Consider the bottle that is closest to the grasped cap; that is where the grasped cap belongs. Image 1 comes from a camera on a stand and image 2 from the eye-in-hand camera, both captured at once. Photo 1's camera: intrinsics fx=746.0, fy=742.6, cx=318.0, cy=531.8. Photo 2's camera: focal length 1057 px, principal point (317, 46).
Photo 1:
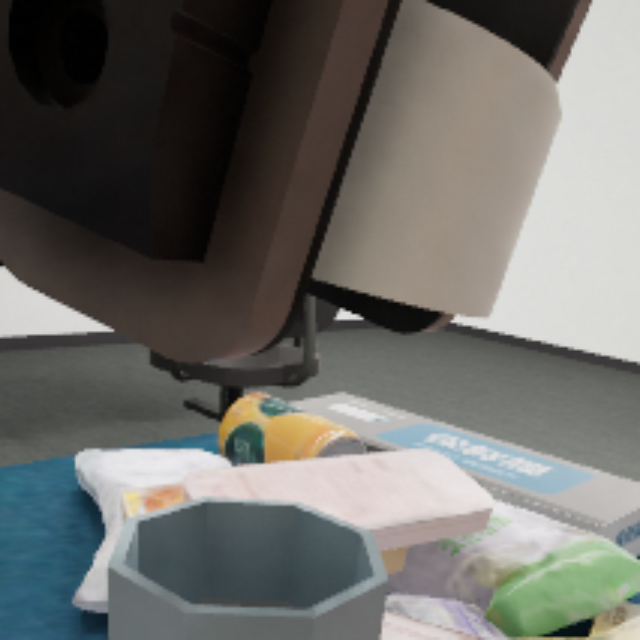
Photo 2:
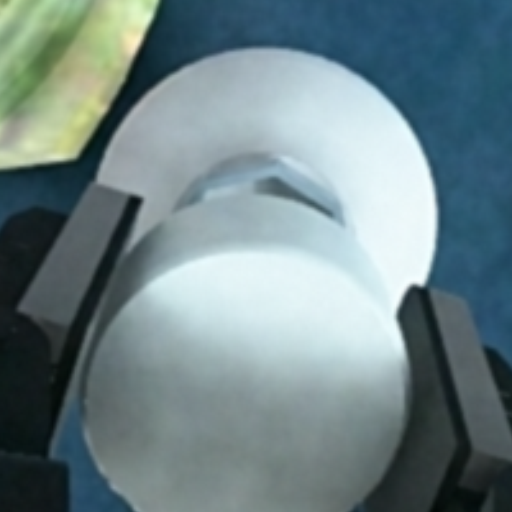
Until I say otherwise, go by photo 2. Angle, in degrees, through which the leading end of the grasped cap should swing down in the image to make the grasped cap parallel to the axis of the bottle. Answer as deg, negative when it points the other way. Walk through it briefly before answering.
Leading end at (248, 334)
10 mm back along its center line: (247, 372)
If it were straight, that would be at (244, 357)
The difference has a component of 16.3 px down in the image
At about 8.84 px/mm, that's 16.3 / 8.84 = 1.8 mm
Its back end leans asin(1.8 / 10) = 10° that way, so its leading end points up in the image
So: +10

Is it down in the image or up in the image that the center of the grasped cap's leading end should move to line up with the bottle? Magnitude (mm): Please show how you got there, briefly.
Leading end at (248, 334), bottle at (258, 265)
Gap along the axis ≈ 30.2 mm
Pushed straight on, it lands at (255, 284)
Its miss has a component of 18.8 px down in the image
Scale that way ≈ 6.62 px/mm
Offset = 18.8 / 6.62 = 2.8 mm
So: Up, 2.8 mm
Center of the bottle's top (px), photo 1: (251, 547)
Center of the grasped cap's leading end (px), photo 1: (299, 255)
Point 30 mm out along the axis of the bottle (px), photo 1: (270, 253)
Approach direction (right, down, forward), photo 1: [-0.09, 0.91, 0.41]
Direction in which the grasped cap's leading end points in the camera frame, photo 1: [-0.28, 0.88, 0.39]
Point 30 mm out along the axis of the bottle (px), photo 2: (252, 311)
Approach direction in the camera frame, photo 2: [-0.03, 0.02, 1.00]
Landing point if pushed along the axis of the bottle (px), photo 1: (276, 553)
